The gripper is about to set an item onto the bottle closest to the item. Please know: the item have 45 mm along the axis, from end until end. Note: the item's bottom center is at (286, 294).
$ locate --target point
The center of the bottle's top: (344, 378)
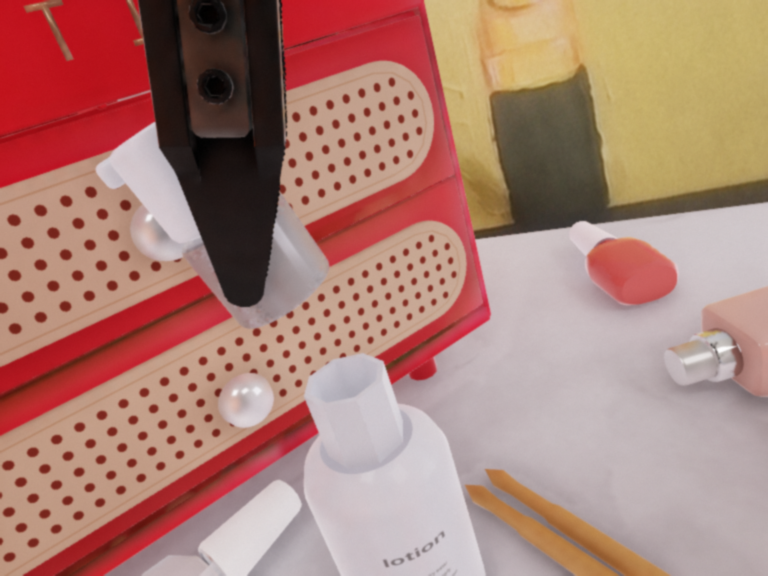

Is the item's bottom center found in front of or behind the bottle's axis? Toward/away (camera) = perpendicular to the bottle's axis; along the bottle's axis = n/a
Behind
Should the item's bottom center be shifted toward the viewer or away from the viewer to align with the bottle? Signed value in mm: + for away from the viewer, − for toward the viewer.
-9.2
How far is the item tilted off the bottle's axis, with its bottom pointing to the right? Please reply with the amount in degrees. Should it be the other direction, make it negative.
15
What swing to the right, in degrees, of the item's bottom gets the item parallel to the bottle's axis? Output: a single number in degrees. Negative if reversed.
-15
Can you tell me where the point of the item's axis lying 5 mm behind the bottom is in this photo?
(273, 277)
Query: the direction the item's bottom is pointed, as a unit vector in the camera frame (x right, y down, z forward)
[0.51, 0.76, 0.40]
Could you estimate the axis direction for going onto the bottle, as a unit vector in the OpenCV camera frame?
[0.27, 0.87, 0.42]
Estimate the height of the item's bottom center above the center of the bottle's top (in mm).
21.4
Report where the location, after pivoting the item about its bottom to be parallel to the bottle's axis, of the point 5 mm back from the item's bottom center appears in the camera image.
(278, 275)
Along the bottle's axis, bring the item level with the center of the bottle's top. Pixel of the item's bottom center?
(315, 368)
